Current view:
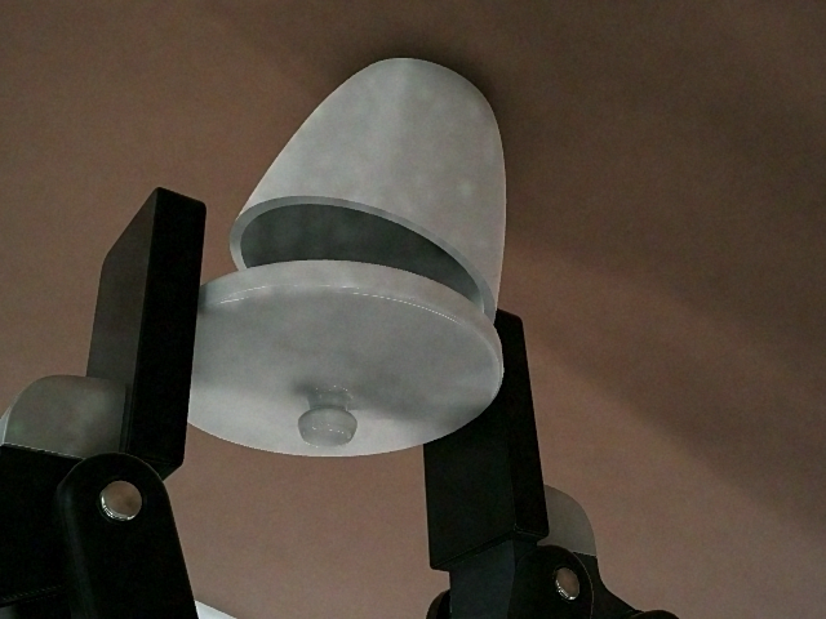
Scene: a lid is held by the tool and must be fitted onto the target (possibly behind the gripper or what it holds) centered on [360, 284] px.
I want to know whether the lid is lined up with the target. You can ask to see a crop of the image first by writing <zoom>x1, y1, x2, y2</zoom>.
<zoom>60, 40, 560, 540</zoom>
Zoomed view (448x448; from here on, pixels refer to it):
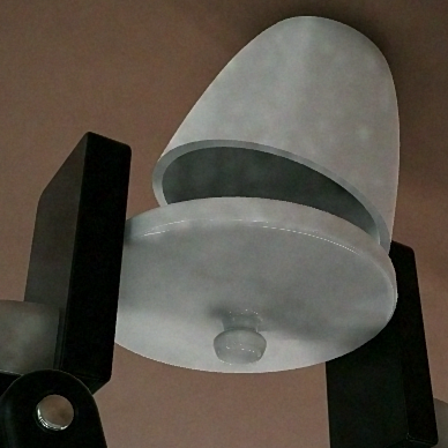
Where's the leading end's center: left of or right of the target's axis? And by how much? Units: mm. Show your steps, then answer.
Leading end at (241, 285), target at (269, 218)
Gap along the axis ≈ 13.8 mm
Pushed straight on, it lands at (266, 217)
Its miss has a component of 3.7 px left
Scale that way ≈ 5.77 px/mm
Offset = 3.7 / 5.77 = 0.6 mm
Answer: left, 0.6 mm
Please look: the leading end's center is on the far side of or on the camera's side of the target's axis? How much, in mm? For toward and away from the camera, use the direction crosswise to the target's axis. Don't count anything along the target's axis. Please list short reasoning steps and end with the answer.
Leading end at (241, 285), target at (269, 218)
Gap along the axis ≈ 13.8 mm
Pushed straight on, it lands at (266, 217)
Its miss has a component of 0.5 px towards the camera
Scale that way ≈ 2.85 px/mm
Offset = 0.5 / 2.85 = 0.2 mm
Answer: camera's side, 0.2 mm
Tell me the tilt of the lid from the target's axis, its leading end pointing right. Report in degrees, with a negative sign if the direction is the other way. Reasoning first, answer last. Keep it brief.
Leading end at (241, 285)
10 mm back along its center line: (239, 339)
If it were straight, that would be at (221, 338)
The difference has a component of 17.1 px right
At about 6.27 px/mm, that's 17.1 / 6.27 = 2.7 mm
Its back end leans asin(2.7 / 10) = 16° that way, so its leading end points left
Answer: -16
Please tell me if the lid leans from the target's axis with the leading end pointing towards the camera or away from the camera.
away
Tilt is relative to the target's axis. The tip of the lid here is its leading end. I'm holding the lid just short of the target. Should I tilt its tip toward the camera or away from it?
Toward the camera.
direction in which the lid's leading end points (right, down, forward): [-0.02, -0.84, 0.54]
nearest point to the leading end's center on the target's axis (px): (244, 286)
